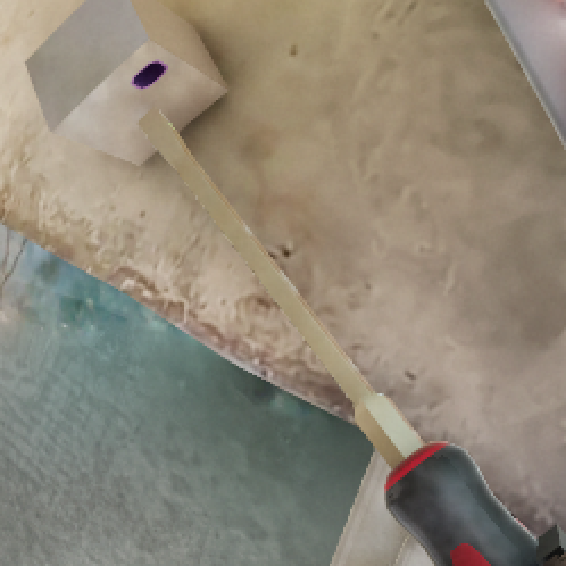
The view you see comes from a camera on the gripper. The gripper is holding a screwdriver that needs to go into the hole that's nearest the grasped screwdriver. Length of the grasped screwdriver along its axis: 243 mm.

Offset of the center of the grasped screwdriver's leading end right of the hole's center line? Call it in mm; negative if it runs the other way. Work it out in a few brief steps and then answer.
Leading end at (146, 114), hole at (149, 75)
Gap along the axis ≈ 14.4 mm
Pushed straight in, it lands at (132, 86)
Its miss has a component of 19.4 px left
Scale that way ≈ 3.13 px/mm
Offset = 19.4 / 3.13 = 6.2 mm
Answer: -6.2
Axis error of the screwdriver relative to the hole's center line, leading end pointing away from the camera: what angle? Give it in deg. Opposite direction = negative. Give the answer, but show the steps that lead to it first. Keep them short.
If it were straight, the screwdriver would be seen about 51° from end-on
It's seen about 49° from end-on
Its back end leans 51 - 49 = 2° toward the camera, so its leading end points away from the camera
Answer: 2
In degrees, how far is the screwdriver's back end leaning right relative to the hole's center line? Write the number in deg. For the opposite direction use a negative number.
8
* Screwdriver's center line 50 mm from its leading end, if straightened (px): (204, 231)
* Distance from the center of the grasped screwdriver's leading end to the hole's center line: 6.3 mm
